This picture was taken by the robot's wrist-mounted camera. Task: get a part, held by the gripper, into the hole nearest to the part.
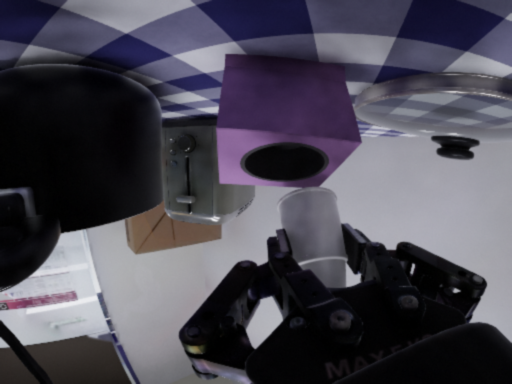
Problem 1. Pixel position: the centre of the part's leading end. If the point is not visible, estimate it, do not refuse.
[307, 203]
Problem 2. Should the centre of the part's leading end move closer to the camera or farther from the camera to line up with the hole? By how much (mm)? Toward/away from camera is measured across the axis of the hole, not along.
33.5 mm closer
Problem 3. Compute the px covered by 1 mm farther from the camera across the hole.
0.7
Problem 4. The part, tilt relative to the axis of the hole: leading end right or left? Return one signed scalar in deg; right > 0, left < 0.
-6
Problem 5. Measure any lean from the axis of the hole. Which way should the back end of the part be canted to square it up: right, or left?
It should be canted left.
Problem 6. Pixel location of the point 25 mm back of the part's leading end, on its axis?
[312, 233]
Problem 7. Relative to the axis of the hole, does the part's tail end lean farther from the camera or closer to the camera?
Closer
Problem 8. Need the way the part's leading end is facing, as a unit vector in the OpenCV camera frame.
[-0.05, -0.83, 0.55]
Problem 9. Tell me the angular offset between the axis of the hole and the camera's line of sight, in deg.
63
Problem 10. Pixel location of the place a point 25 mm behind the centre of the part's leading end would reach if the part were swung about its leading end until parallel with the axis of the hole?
[308, 235]
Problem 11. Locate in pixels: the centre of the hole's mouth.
[284, 165]
